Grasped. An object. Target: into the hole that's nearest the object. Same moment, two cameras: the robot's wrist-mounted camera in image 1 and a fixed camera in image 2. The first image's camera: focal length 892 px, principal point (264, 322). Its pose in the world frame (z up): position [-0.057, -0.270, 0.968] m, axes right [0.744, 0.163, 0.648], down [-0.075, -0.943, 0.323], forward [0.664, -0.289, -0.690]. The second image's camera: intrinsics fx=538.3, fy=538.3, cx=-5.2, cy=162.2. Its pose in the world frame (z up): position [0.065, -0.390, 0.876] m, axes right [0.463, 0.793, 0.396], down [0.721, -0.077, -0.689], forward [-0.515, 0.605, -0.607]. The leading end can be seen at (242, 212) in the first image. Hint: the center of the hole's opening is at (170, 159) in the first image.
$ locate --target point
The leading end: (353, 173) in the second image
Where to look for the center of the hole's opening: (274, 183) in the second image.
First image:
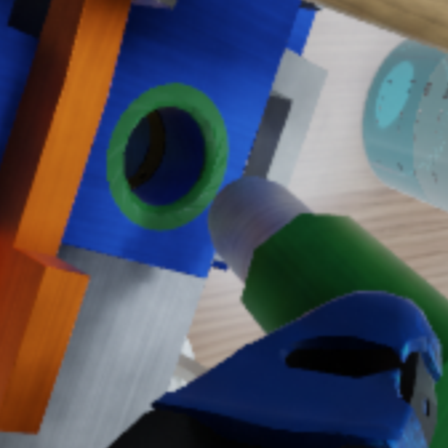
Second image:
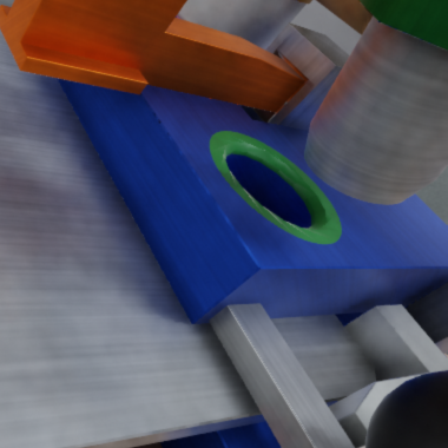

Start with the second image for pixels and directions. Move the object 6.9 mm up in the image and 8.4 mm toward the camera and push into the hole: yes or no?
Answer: No. That move goes the wrong way. Tilt the object's rear end 13° down in the image and 10° away from the camera, pivoting on its leading end. Shift the object 6.9 mm up in the image and 8.4 mm away from the camera. Then push it straight in.
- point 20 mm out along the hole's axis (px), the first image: (239, 182)
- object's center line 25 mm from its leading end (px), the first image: (309, 279)
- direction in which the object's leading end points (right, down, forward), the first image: [-0.45, -0.52, 0.73]
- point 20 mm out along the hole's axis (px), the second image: (365, 98)
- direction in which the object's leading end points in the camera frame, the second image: [-0.13, 0.78, 0.61]
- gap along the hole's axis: 12.6 mm
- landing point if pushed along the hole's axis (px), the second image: (291, 225)
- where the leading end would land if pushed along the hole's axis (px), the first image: (201, 196)

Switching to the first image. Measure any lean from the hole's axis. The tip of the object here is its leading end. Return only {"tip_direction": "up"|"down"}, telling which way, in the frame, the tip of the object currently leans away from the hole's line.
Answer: {"tip_direction": "up"}

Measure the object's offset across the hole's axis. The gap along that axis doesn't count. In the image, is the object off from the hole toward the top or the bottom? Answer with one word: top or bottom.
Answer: bottom
